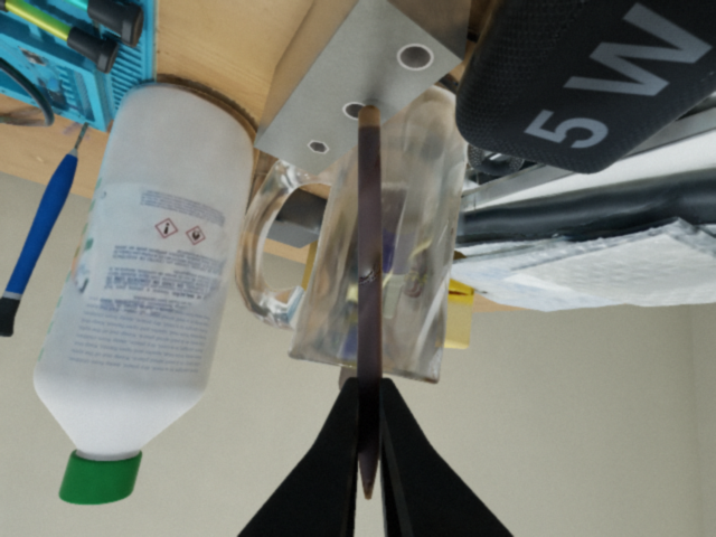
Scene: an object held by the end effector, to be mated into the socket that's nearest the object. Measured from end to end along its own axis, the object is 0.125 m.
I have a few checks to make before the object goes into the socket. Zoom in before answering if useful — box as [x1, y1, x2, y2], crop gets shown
[310, 80, 430, 200]
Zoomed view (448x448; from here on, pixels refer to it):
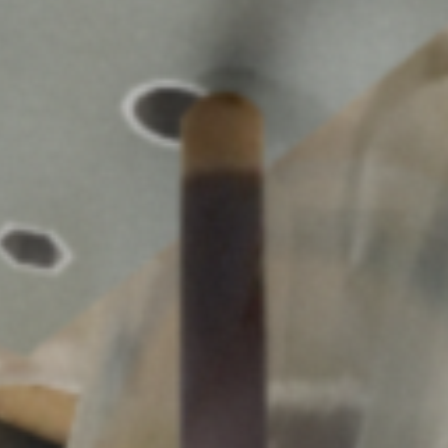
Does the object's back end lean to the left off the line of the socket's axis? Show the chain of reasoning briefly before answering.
Leading end at (222, 109)
30 mm back along its center line: (222, 394)
If it were straight, that would be at (167, 388)
The difference has a component of 54.6 px to the right
At about 11.05 px/mm, that's 54.6 / 11.05 = 4.9 mm
Its back end leans asin(4.9 / 30) = 9° that way, so its leading end points to the left
Final answer: No
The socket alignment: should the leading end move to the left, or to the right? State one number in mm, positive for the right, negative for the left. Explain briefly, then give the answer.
Leading end at (222, 109), socket at (176, 114)
Gap along the axis ≈ 2.8 mm
Pushed straight in, it lands at (227, 85)
Its miss has a component of 43.6 px to the right
Scale that way ≈ 10.18 px/mm
Offset = 43.6 / 10.18 = 4.3 mm
Final answer: -4.3
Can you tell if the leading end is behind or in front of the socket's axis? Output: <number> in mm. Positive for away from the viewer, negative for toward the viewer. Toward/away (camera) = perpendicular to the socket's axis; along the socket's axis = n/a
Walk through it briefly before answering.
Leading end at (222, 109), socket at (176, 114)
Gap along the axis ≈ 2.8 mm
Pushed straight in, it lands at (227, 85)
Its miss has a component of 40.4 px toward the viewer
Scale that way ≈ 6.86 px/mm
Offset = 40.4 / 6.86 = 5.9 mm
Final answer: -5.9
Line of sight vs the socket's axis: 52°
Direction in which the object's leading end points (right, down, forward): [0.01, -0.97, 0.25]
